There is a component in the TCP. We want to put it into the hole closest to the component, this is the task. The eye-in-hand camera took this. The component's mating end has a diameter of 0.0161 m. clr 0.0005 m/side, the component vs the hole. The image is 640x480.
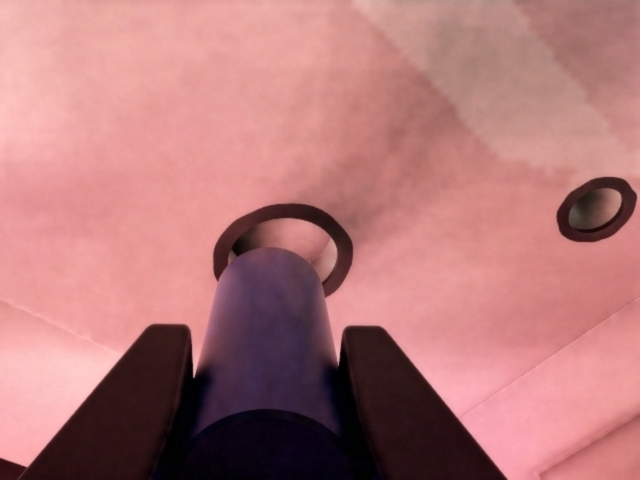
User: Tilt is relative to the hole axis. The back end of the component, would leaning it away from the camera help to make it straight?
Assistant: Yes
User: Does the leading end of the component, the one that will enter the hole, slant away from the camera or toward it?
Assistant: away
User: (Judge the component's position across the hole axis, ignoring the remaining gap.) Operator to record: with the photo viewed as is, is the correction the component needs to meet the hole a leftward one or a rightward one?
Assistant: Rightward
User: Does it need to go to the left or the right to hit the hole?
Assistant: right
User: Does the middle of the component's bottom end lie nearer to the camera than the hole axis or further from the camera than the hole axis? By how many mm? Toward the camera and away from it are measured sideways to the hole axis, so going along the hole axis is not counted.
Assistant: 0.4 mm further
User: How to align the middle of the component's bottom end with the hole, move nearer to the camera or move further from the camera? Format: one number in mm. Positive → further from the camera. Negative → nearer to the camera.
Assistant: -0.4
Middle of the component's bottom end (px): [269, 298]
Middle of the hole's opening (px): [283, 261]
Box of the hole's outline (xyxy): [228, 218, 337, 301]
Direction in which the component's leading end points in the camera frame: [-0.06, -0.25, 0.97]
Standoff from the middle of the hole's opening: 7.4 mm
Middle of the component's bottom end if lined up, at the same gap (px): [287, 294]
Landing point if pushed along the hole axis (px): [266, 265]
